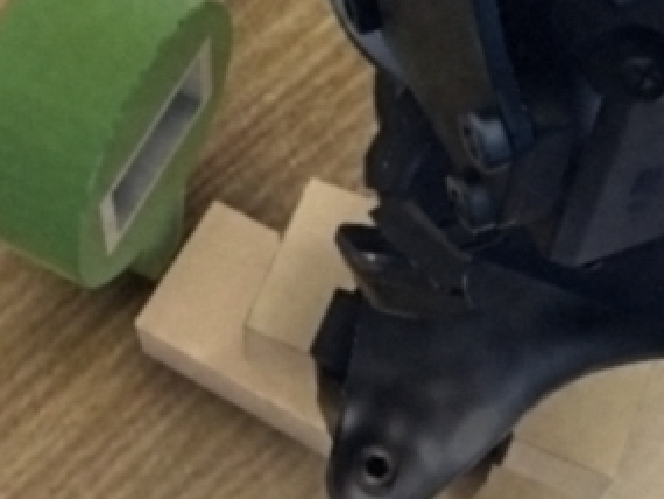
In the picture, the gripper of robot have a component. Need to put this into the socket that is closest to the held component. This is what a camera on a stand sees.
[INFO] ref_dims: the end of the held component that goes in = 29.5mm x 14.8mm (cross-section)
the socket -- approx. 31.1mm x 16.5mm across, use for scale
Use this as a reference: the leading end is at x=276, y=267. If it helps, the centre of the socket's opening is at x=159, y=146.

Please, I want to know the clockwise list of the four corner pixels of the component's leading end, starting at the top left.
x=309, y=175, x=308, y=212, x=242, y=359, x=241, y=327
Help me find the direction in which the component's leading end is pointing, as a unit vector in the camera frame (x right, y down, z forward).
[-0.89, -0.33, 0.32]
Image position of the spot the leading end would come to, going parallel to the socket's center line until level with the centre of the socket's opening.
x=126, y=193
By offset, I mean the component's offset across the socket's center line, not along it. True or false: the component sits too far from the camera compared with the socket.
False
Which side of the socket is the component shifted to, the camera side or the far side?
The camera side, 5.4 mm.
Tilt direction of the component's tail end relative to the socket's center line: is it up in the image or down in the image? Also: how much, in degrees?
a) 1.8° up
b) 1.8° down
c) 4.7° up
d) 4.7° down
c
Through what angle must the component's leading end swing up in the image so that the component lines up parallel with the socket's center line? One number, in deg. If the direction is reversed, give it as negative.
4.7
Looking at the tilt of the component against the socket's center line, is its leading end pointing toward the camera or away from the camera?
Toward
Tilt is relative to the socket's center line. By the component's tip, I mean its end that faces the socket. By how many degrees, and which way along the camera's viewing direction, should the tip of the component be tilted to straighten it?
2.1° away from the camera
